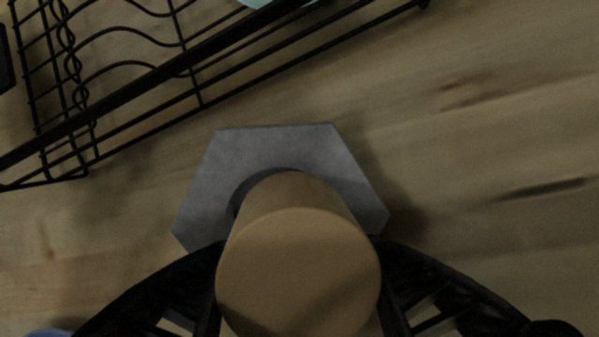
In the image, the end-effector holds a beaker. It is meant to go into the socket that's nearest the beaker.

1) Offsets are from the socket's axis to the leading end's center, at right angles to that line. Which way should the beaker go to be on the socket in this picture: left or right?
left
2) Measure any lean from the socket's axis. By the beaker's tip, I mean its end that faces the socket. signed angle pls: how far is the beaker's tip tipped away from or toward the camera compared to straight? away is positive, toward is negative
-2°
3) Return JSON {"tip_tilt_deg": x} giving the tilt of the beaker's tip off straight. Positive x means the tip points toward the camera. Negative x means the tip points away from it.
{"tip_tilt_deg": 2}
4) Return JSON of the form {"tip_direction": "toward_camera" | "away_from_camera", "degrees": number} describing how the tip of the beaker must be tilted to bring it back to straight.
{"tip_direction": "away_from_camera", "degrees": 2}
